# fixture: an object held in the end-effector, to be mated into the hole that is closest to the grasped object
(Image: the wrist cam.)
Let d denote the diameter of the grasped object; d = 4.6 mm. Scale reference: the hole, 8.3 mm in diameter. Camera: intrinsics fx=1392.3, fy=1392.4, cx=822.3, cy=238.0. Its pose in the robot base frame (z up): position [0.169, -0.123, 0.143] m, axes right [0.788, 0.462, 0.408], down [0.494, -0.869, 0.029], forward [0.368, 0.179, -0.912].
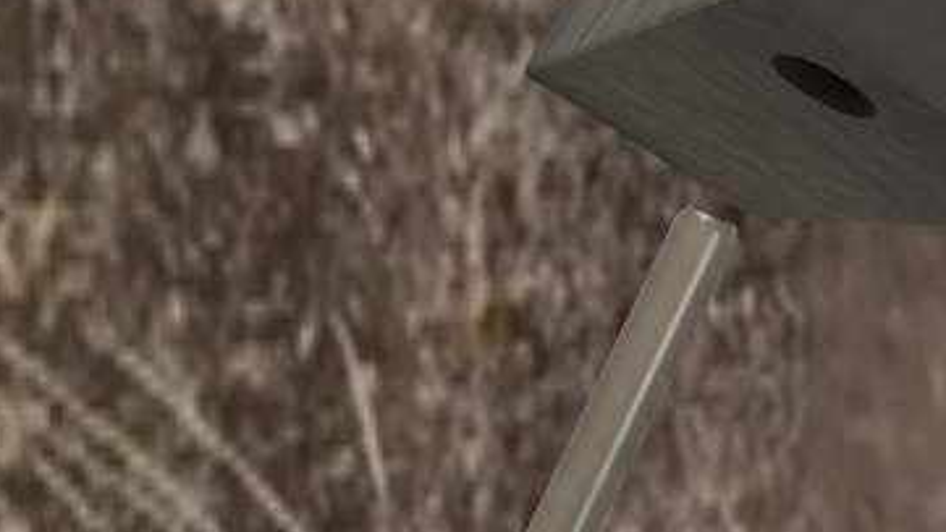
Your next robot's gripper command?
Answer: Tilt the object's tail end 3 degrees left and 13 degrees to the near side, pivoting on its leading end. Move the object 2 mm right and 3 mm to the near side. Then push it straight in.
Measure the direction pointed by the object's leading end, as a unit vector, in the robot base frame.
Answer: [-0.12, 0.97, 0.19]
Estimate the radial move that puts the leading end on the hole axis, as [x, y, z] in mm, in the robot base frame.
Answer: [1.4, 0.0, 3.4]
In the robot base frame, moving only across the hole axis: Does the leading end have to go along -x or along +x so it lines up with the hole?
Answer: +x
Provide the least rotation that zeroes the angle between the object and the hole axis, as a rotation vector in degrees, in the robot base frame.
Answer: [-11, 0, -7]
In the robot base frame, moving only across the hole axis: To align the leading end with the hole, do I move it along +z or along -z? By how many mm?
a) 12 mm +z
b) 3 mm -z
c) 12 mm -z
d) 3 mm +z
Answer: d
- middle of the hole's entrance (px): [823, 86]
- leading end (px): [713, 215]
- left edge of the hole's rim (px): [770, 57]
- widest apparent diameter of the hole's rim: 121 px
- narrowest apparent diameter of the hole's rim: 32 px
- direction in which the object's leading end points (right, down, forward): [0.43, -0.90, -0.05]
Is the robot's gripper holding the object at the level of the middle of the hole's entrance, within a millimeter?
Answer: no
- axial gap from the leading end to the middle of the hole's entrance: 11 mm
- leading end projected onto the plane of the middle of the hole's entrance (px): [787, 79]
